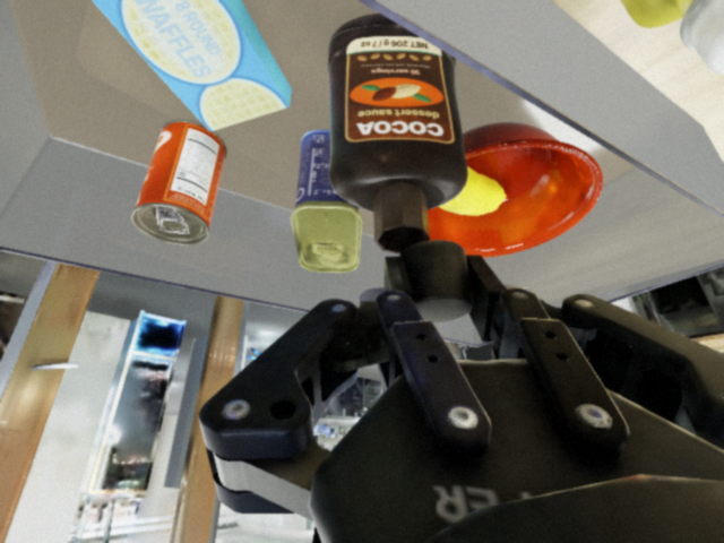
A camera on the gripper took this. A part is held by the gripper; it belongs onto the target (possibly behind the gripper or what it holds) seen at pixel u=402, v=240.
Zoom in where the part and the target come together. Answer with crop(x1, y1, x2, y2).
crop(320, 180, 500, 360)
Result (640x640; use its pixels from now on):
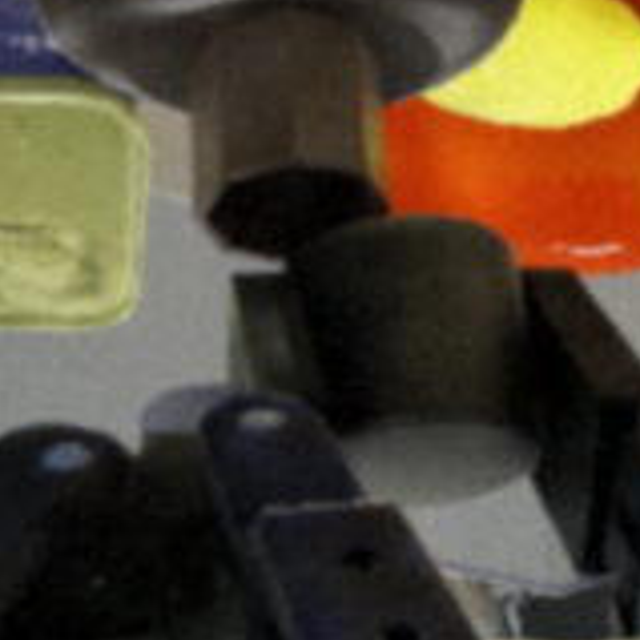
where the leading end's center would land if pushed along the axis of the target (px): (389, 223)
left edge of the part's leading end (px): (274, 287)
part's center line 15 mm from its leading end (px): (406, 383)

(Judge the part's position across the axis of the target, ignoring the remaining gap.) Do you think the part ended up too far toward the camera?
No

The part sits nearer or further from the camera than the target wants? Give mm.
Further, 4.1 mm.

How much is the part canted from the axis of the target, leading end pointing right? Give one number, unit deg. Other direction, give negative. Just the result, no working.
-1
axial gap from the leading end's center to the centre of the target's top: 7.8 mm
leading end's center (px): (394, 276)
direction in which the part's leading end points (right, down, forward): [-0.01, -0.89, 0.46]
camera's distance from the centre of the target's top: 17.4 cm
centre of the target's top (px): (291, 215)
